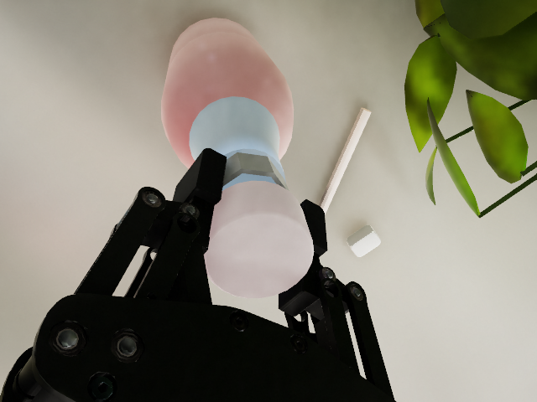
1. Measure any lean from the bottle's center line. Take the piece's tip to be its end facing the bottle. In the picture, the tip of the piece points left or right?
right
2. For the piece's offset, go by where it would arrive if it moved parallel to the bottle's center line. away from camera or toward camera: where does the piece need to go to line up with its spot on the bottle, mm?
toward camera, 5.2 mm
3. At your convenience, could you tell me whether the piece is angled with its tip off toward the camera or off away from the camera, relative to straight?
Toward
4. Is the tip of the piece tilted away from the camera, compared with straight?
No
